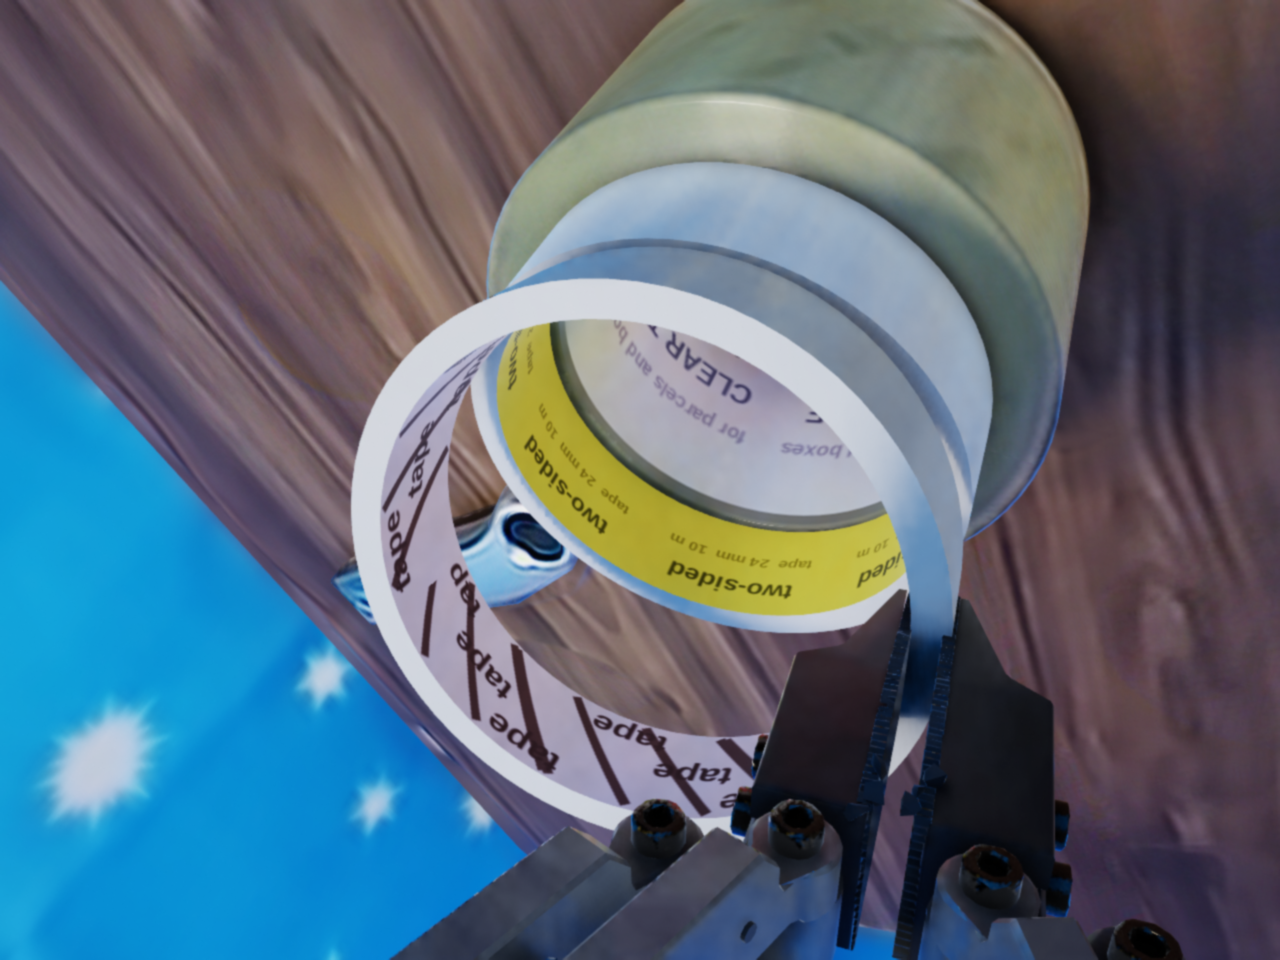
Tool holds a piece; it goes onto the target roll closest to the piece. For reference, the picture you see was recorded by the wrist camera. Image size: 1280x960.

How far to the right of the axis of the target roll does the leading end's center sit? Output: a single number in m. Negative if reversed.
-0.001
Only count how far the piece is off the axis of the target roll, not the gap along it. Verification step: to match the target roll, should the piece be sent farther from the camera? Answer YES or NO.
YES
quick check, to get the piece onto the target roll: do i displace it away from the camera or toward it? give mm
away from the camera, 1 mm
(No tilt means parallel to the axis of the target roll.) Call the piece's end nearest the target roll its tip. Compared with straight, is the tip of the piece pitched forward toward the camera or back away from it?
The tip is pitched back away from the camera.
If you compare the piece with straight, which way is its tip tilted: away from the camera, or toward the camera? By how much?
Away from the camera, 20.4 degrees
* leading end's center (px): x=668, y=530
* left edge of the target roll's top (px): x=470, y=354
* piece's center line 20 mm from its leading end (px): x=627, y=586
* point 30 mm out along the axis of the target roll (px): x=643, y=589
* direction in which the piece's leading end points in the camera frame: [0.34, -0.39, 0.86]
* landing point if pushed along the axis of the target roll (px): x=701, y=461
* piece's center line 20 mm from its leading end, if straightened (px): x=624, y=620
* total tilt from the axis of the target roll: 21.1°
